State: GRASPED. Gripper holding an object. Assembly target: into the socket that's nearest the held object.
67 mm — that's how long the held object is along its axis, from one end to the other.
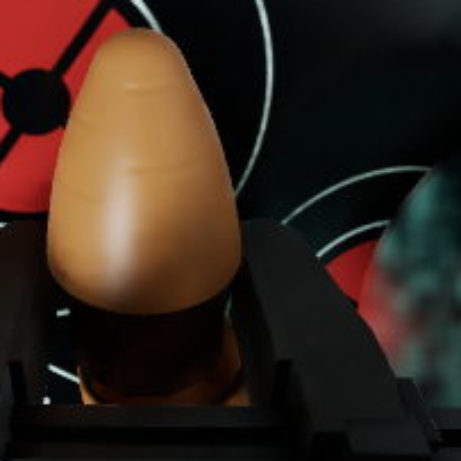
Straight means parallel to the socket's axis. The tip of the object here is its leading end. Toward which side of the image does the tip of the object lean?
Left
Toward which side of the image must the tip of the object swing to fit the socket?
Right
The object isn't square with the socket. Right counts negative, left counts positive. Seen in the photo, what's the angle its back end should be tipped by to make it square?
6.6°
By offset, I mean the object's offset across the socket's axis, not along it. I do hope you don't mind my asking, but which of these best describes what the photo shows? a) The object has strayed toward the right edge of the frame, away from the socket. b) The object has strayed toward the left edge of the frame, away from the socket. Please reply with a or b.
b
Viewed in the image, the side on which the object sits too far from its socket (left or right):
Left
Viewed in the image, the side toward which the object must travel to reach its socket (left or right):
Right
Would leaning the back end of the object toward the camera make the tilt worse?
Yes
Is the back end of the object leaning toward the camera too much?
Yes
